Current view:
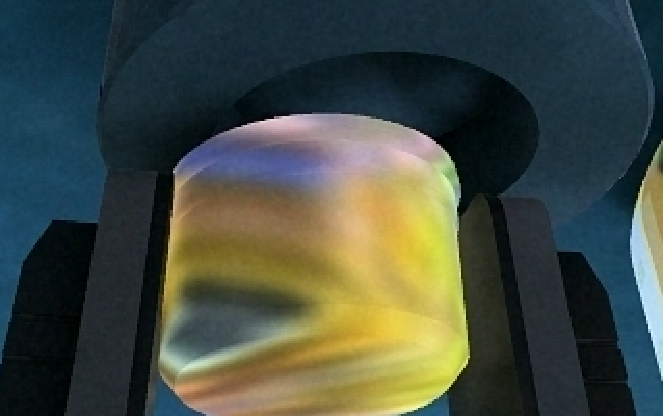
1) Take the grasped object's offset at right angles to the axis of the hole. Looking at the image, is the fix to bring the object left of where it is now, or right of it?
The fix is to bring it right.
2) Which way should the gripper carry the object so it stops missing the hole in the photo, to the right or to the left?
It should carry it to the right.
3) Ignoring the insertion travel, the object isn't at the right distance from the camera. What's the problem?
It's too far from the camera.
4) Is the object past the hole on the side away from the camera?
Yes
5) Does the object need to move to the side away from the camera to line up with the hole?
No
